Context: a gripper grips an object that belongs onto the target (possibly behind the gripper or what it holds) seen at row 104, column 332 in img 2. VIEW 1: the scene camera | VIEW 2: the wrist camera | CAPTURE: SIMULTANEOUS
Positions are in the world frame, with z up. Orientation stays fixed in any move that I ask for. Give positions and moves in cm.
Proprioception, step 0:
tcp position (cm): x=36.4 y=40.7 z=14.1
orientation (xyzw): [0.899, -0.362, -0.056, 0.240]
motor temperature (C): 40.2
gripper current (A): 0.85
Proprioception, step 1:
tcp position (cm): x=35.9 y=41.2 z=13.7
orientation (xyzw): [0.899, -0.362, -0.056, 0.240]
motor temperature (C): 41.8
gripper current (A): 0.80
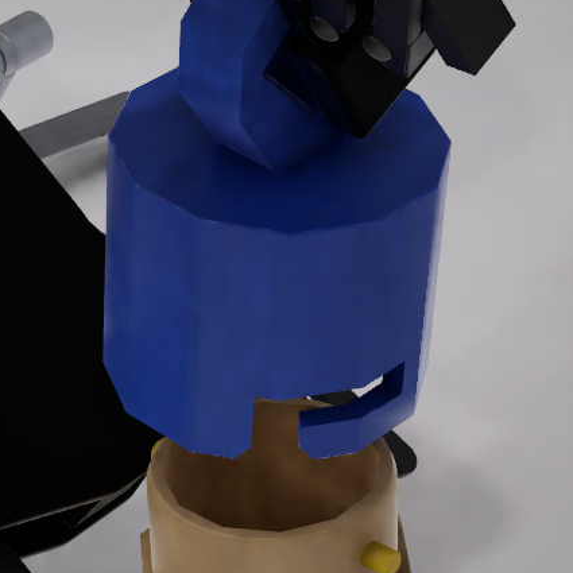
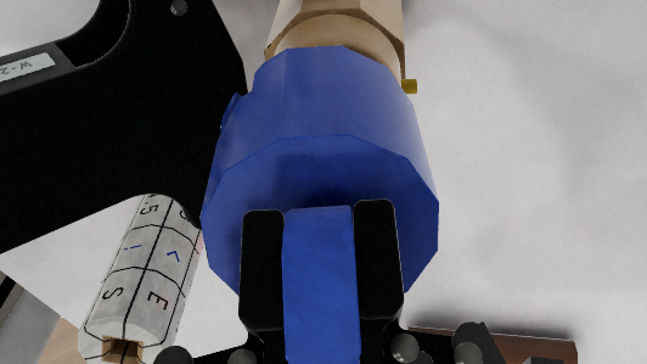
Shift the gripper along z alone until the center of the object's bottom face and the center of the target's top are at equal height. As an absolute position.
x=35.9 y=41.2 z=12.0
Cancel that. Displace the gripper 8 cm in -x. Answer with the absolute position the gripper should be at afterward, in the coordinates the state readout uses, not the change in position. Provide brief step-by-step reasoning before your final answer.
Now at x=35.9 y=41.2 z=13.7
Move by x=-8.0 y=0.0 z=0.0
x: 35.9 - 8.0 = 27.9
y: 41.2 + 0.0 = 41.2
z: 13.7 + 0.0 = 13.7
So: x=27.9 y=41.2 z=13.7
